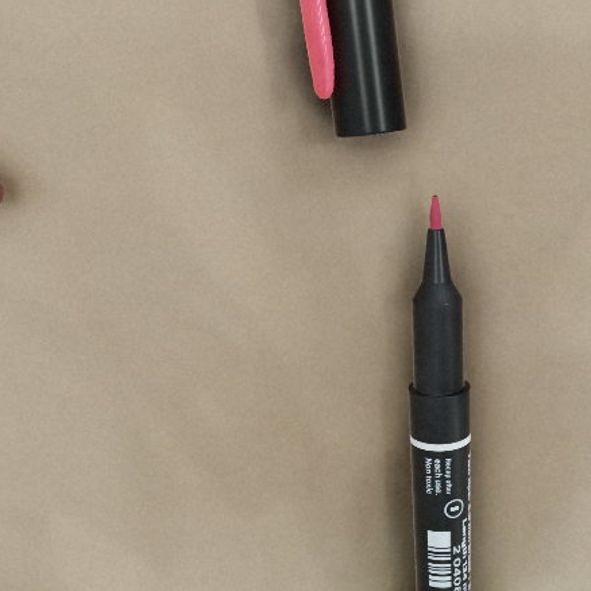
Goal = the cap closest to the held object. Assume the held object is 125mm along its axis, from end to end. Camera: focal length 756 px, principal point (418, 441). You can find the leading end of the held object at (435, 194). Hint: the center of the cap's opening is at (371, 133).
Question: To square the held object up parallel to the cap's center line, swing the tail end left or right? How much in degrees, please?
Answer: right, 4°
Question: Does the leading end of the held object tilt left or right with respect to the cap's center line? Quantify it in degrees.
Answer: right, 4°
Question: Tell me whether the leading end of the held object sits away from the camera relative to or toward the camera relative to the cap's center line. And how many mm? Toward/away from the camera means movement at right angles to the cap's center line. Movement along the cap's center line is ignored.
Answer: Can't tell exactly from this view: probably between 1.0 mm toward and 14.0 mm away. I'd look again from closer, or from another side.
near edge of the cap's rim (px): (370, 135)
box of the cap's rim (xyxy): [342, 129, 400, 137]
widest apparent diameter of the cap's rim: 59 px
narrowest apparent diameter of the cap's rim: 3 px
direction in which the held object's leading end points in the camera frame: [-0.03, -0.91, -0.42]
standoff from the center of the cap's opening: 9.9 mm
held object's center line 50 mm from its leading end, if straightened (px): (461, 478)
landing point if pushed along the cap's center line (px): (428, 126)
